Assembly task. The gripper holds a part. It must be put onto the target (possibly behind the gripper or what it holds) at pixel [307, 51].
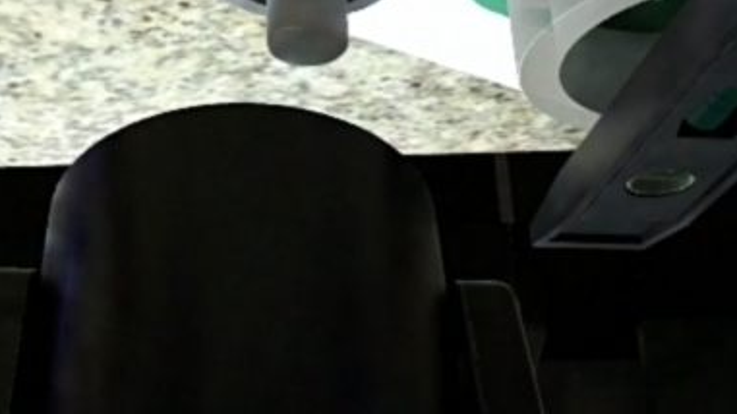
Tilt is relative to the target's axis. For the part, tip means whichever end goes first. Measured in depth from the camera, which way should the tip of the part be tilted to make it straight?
Toward the camera
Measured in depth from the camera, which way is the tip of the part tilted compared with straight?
Away from the camera
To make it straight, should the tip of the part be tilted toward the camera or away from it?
The tip should be tilted 16° toward the camera.
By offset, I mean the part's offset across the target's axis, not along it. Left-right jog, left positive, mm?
-9.5 mm
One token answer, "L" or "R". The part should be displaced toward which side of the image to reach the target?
R
